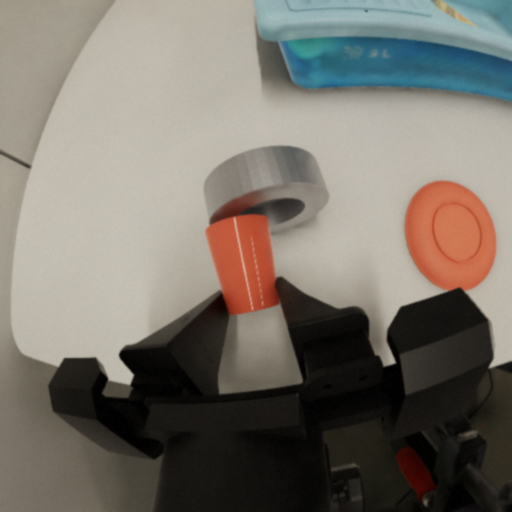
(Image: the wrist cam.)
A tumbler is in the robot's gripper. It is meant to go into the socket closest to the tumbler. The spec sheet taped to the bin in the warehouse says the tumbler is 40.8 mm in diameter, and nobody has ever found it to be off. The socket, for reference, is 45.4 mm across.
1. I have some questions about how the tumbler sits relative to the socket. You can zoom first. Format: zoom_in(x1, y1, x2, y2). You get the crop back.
zoom_in(50, 140, 300, 390)
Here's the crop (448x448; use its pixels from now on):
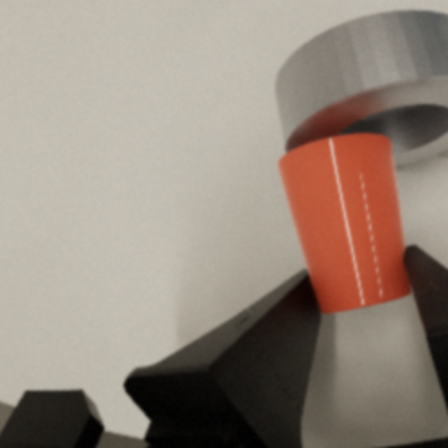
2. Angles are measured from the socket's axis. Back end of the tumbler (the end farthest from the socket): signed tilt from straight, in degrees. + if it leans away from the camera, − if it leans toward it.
4°
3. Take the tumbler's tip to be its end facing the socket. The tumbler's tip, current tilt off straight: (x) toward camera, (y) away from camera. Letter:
x
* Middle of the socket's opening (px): (395, 134)
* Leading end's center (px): (334, 154)
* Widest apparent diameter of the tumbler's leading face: 116 px
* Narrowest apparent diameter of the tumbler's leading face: 32 px
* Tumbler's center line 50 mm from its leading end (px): (364, 295)
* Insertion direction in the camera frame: [-0.22, -0.95, 0.22]
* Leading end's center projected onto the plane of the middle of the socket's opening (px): (332, 147)
